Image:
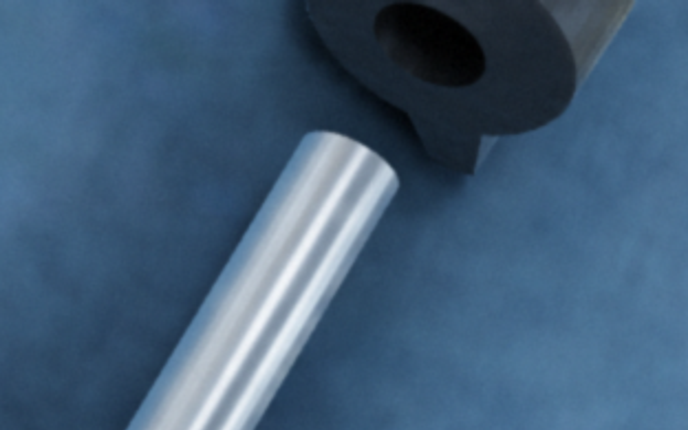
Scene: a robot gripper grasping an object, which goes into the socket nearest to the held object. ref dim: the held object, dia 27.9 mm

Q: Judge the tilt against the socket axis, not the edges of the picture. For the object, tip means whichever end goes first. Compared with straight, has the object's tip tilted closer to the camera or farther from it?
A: Farther from the camera.

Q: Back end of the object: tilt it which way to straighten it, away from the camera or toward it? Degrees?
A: Away from the camera, 2°

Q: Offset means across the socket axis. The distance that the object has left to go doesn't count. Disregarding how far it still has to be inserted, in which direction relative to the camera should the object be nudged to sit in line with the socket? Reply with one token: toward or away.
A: toward

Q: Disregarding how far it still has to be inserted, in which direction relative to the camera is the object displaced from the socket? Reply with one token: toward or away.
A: away

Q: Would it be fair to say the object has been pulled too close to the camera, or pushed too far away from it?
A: pushed

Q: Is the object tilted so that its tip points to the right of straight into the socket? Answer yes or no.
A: no

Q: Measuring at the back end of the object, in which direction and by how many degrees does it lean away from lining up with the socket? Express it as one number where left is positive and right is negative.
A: -2°

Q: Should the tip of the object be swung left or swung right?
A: It should be swung right.
